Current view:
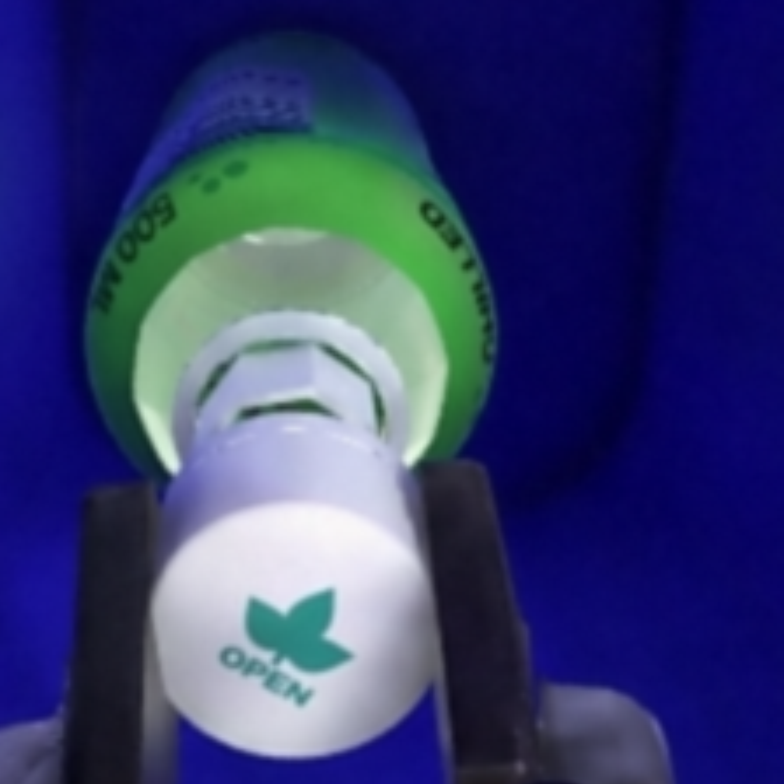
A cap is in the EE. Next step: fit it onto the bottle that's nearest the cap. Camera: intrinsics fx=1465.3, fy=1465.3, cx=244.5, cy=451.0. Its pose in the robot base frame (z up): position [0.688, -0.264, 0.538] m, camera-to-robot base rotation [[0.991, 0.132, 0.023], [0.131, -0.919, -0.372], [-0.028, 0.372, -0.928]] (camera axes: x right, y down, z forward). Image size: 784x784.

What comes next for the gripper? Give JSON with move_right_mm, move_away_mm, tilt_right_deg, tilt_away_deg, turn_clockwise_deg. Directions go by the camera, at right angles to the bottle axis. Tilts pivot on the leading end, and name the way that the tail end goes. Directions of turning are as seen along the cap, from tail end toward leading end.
{"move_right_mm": -0.4, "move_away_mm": 1.9, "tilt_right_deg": 0, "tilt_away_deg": -4, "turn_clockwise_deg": 0}
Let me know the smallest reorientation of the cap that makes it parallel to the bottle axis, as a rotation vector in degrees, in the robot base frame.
[-4, 0, 0]
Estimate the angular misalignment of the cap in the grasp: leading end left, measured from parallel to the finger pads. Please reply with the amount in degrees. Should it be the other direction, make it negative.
0
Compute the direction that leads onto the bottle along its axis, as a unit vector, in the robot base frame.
[0.00, 0.00, -1.00]
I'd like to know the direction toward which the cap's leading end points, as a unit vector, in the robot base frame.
[-0.01, 0.07, -1.00]
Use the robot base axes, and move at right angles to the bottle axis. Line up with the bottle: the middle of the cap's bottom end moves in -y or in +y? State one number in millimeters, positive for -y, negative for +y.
1.9
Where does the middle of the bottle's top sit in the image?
x=289, y=479
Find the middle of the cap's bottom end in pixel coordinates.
x=293, y=534
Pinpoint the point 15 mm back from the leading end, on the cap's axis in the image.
x=293, y=606
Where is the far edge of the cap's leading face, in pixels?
x=293, y=649
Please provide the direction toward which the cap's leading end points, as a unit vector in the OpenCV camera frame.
[0.03, -0.43, 0.90]
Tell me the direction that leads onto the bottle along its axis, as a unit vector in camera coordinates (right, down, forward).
[0.03, -0.37, 0.93]
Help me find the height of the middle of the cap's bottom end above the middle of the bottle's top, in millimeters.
20.2
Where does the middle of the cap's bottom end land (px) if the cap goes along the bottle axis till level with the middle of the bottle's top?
x=292, y=465
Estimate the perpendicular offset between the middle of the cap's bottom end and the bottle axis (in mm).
1.9
